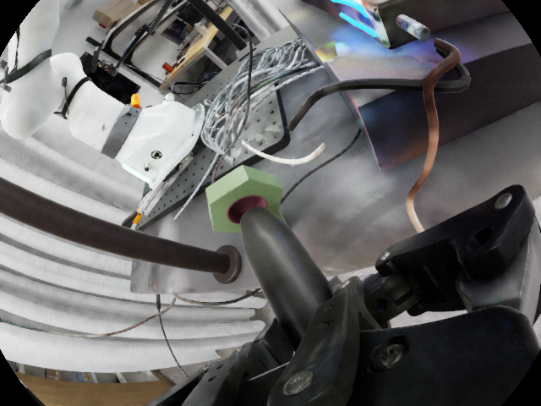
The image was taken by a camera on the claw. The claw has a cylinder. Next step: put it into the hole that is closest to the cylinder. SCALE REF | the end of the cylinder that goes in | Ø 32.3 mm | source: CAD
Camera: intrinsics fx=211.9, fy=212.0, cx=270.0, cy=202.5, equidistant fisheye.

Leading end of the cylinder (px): (254, 217)
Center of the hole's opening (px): (247, 210)
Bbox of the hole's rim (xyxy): [228, 196, 265, 223]
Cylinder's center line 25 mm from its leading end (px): (267, 240)
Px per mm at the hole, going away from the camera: 0.7
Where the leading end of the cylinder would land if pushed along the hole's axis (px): (251, 210)
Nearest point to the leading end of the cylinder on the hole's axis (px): (250, 217)
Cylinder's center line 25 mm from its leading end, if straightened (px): (265, 243)
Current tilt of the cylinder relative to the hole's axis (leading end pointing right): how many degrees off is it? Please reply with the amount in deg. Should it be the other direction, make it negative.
-5
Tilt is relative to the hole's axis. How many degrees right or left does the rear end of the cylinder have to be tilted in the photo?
5° left.
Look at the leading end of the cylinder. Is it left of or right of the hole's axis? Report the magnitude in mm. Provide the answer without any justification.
2.9 mm right
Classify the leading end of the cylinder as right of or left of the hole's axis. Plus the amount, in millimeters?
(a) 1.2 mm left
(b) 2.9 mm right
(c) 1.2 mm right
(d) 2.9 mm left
b
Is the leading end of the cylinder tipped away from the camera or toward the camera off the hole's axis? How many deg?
4° away
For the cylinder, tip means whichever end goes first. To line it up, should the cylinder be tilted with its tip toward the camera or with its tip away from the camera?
Tilt it 4° with its tip toward the camera.
